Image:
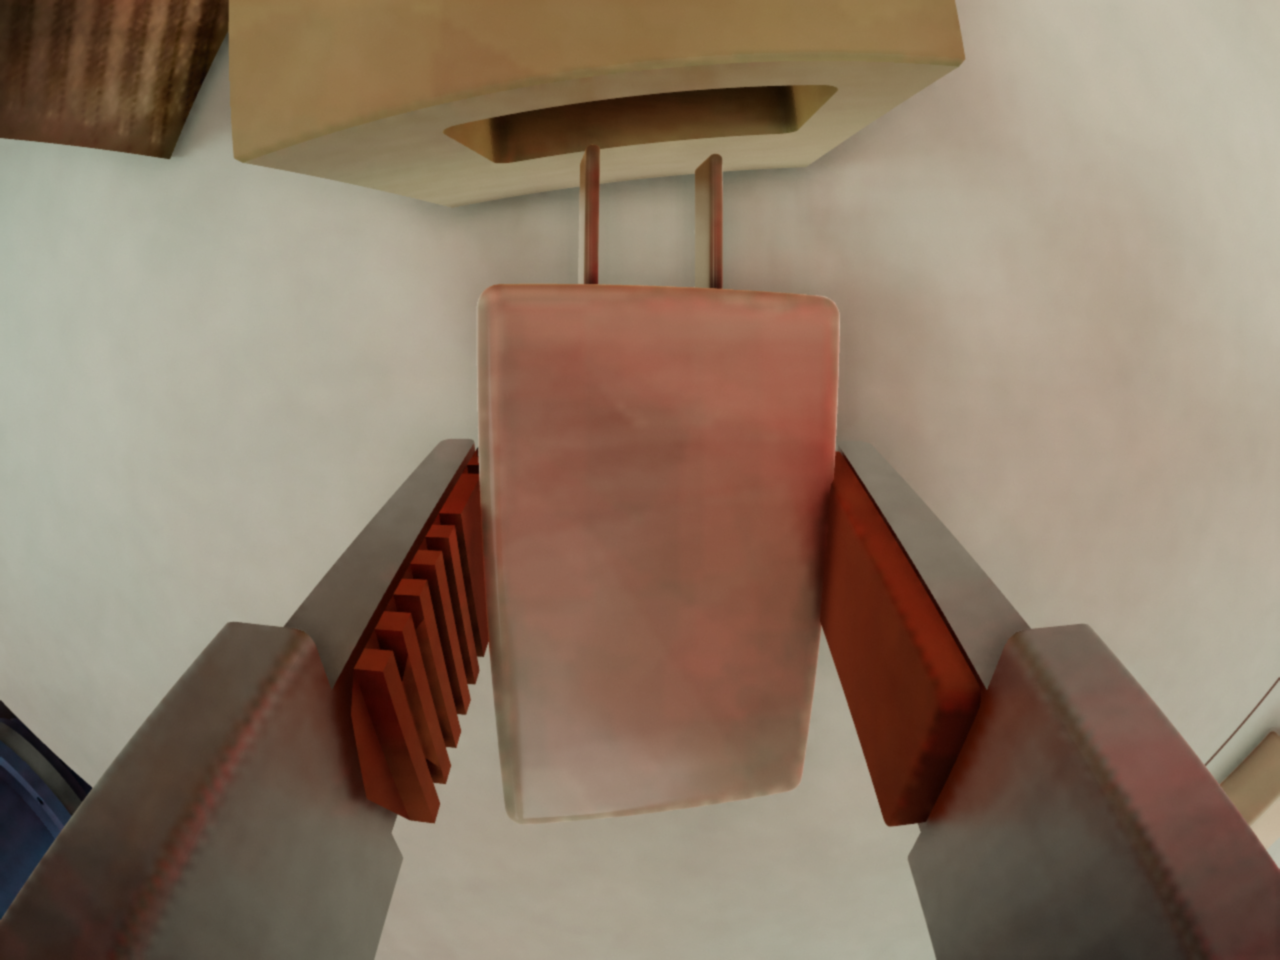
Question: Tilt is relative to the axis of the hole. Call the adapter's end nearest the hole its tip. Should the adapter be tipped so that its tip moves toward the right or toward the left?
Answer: Its tip should move toward the left.
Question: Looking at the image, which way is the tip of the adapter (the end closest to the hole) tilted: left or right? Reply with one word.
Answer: right
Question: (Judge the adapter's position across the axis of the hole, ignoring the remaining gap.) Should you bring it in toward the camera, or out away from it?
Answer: In toward the camera
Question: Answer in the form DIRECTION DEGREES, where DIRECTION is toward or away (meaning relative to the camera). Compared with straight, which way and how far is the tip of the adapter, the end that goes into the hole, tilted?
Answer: away 8
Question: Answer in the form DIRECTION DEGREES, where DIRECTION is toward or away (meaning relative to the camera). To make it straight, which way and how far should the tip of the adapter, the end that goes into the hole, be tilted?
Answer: toward 8
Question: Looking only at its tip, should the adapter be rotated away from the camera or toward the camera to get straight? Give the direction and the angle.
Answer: Toward the camera, 8°
